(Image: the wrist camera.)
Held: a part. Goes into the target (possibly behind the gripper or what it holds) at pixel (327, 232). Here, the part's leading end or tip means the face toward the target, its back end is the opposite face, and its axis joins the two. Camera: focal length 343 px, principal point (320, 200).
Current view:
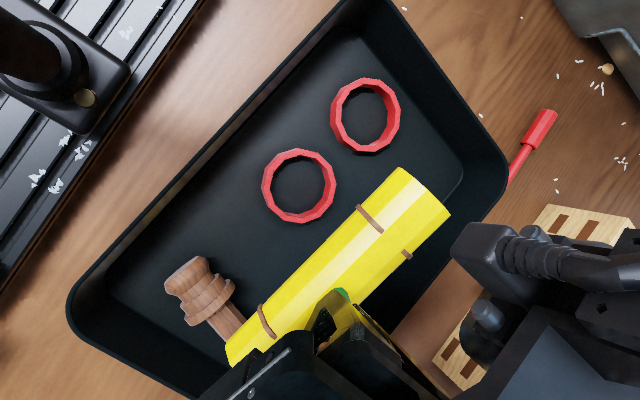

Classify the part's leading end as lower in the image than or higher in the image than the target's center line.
lower

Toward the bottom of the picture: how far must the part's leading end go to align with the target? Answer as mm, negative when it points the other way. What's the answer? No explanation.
-23.9

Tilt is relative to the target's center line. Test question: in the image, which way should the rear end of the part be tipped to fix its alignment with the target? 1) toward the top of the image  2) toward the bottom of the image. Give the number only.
1

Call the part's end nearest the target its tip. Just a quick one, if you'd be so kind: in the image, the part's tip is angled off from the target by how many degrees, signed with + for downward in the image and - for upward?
-4°

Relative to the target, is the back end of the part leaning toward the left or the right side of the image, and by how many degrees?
Toward the left side, 13 degrees

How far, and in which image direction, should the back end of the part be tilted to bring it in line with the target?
13° to the right
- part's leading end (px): (333, 279)
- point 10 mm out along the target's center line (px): (333, 236)
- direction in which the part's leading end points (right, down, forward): [-0.09, -0.24, 0.97]
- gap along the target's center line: 19.0 mm
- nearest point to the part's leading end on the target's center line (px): (338, 240)
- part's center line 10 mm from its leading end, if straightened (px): (339, 285)
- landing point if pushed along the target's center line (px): (323, 268)
